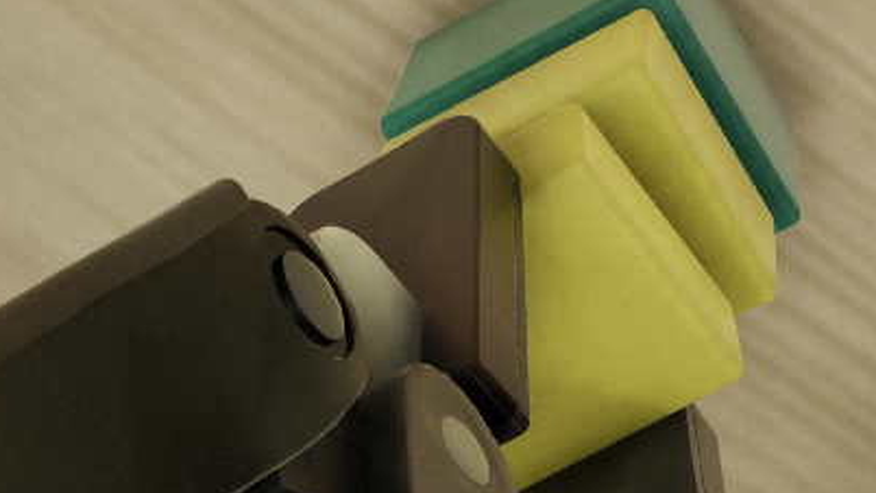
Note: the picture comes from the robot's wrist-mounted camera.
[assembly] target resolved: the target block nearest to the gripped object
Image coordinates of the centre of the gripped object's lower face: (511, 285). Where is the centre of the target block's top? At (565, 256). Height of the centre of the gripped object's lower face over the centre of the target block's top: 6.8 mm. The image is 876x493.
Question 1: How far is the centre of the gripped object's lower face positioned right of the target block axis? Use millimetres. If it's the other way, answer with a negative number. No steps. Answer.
-4.5
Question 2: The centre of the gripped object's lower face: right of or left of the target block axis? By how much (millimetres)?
Left, 4.5 mm
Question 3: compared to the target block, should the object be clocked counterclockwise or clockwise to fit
clockwise
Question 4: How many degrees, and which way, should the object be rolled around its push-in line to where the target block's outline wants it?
2° clockwise.
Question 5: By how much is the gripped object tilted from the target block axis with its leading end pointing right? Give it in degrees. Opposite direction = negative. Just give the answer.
-9
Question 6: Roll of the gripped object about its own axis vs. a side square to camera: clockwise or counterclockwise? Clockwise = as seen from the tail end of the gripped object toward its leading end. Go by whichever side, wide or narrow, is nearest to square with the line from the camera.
Counterclockwise
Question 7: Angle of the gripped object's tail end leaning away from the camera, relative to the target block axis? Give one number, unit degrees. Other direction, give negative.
6
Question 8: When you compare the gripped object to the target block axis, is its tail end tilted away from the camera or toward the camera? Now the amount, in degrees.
Away, 6°
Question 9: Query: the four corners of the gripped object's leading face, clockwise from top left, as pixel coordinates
(283, 265), (574, 94), (734, 305), (456, 451)
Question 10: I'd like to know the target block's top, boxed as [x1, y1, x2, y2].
[349, 63, 783, 428]
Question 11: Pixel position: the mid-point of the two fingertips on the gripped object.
(505, 309)
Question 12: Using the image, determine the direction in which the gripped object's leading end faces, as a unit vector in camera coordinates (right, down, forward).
[-0.01, -0.55, 0.83]
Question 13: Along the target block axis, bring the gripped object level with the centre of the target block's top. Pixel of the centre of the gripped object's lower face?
(519, 251)
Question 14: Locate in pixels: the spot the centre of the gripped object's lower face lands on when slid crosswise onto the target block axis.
(559, 290)
